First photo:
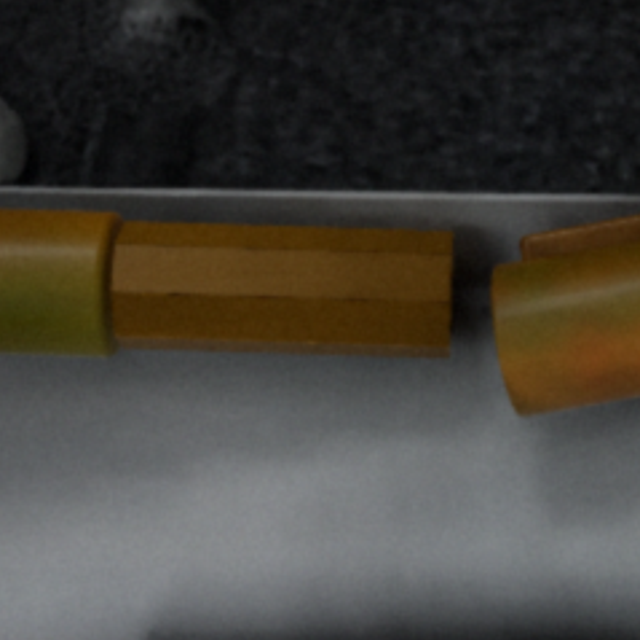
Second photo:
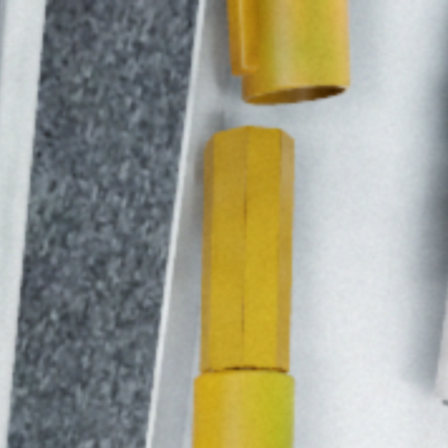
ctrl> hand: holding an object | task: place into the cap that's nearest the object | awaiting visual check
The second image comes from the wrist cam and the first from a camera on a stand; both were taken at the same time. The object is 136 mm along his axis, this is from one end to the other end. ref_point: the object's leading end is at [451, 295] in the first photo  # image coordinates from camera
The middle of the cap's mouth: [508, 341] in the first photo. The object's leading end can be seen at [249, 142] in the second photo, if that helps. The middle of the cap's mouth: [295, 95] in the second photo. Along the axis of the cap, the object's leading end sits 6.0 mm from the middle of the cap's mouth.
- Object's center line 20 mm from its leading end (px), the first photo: [267, 289]
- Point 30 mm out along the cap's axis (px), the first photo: [238, 386]
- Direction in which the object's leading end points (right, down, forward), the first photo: [1.00, 0.03, 0.00]
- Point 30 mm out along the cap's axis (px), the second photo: [300, 297]
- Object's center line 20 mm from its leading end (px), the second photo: [246, 272]
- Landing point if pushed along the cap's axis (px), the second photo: [247, 101]
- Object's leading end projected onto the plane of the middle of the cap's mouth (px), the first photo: [505, 285]

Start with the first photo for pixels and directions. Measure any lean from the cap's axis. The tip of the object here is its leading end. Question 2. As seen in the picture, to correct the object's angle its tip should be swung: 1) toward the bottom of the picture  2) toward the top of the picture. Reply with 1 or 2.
2

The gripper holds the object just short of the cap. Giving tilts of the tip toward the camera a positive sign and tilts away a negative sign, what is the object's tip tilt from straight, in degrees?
-10°

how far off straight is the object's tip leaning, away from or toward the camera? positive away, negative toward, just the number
+10°

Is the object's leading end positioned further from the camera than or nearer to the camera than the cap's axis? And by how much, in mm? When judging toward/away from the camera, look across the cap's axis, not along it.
4.1 mm further

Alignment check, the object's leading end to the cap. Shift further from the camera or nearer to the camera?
Nearer

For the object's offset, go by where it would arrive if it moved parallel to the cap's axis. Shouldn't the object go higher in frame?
No
